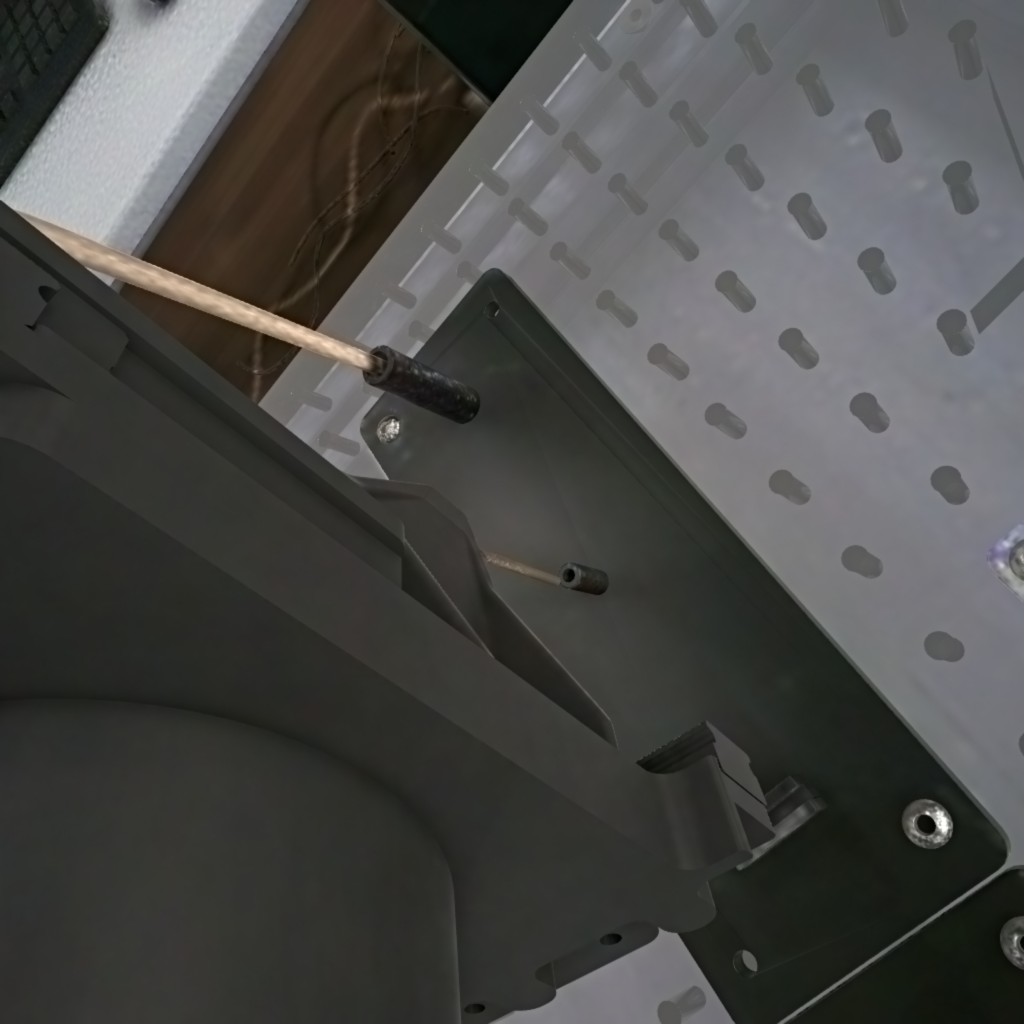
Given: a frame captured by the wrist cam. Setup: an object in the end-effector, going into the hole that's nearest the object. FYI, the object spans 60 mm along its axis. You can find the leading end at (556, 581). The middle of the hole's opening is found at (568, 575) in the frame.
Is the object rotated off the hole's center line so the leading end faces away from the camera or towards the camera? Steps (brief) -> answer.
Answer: Leading end at (556, 581)
30 mm back along its center line: (487, 557)
If it were straight, that would be at (482, 564)
The difference has a component of 3.6 px towards the camera
At about 3.8 px/mm, that's 3.6 / 3.8 = 0.9 mm
Its rear end leans asin(0.9 / 30) = 2° that way, so its leading end points away from the camera
Final answer: Away
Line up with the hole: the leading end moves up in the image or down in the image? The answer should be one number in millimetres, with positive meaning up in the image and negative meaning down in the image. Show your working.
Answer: Leading end at (556, 581), hole at (568, 575)
Gap along the axis ≈ 5.4 mm
Pushed straight in, it lands at (568, 584)
Its miss has a component of 8.7 px down in the image
Scale that way ≈ 4.14 px/mm
Offset = 8.7 / 4.14 = 2.1 mm
Final answer: 2.1
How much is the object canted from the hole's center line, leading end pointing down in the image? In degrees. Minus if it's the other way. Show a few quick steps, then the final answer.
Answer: Leading end at (556, 581)
30 mm back along its center line: (487, 557)
If it were straight, that would be at (482, 564)
The difference has a component of 8.3 px up in the image
At about 4.78 px/mm, that's 8.3 / 4.78 = 1.7 mm
Its rear end leans asin(1.7 / 30) = 3° that way, so its leading end points down in the image
Final answer: 3
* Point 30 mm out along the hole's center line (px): (497, 557)
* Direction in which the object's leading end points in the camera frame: [0.52, 0.24, 0.82]
